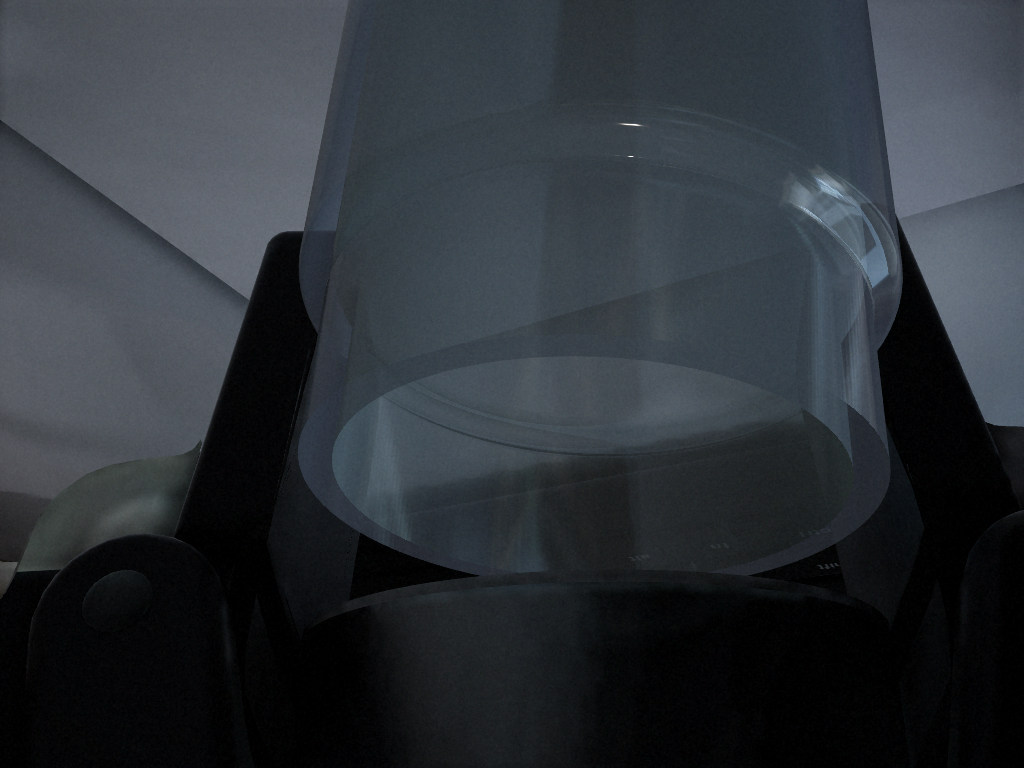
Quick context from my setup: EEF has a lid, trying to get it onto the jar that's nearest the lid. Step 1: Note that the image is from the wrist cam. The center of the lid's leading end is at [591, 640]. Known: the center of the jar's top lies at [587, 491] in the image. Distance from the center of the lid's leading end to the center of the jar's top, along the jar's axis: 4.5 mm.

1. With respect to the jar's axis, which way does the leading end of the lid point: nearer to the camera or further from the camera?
nearer

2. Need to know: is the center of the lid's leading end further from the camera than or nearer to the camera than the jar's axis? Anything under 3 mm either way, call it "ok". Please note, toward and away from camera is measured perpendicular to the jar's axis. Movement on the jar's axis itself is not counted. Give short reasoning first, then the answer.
Leading end at [591, 640], jar at [587, 491]
Gap along the axis ≈ 4.5 mm
Pushed straight on, it lands at [593, 585]
Its miss has a component of 92.6 px further from the camera
Scale that way ≈ 5.29 px/mm
Offset = 92.6 / 5.29 = 17.5 mm
Answer: further

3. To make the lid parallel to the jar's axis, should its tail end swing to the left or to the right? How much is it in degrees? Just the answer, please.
left, 3°
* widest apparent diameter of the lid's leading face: 588 px
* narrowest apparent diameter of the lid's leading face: 118 px
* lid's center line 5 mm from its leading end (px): [593, 706]
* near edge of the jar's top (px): [590, 332]
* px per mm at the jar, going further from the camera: 6.4
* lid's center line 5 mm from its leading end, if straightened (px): [589, 705]
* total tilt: 8°
